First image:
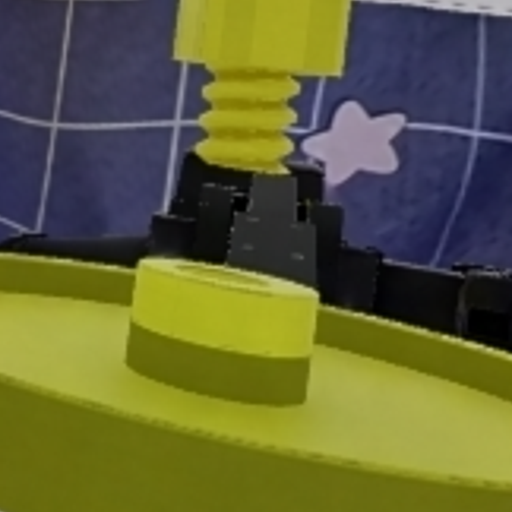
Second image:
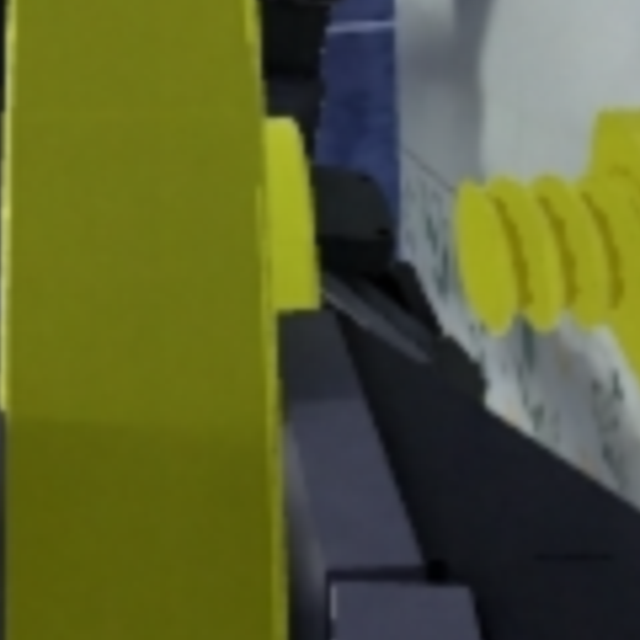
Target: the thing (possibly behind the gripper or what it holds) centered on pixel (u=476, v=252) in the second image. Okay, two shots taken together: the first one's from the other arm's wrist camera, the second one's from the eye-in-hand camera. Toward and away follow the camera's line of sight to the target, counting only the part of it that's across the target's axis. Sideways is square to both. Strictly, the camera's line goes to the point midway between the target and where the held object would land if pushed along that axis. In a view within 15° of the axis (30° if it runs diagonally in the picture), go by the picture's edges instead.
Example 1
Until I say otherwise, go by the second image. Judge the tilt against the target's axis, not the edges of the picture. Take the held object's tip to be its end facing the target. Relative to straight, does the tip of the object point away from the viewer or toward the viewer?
toward
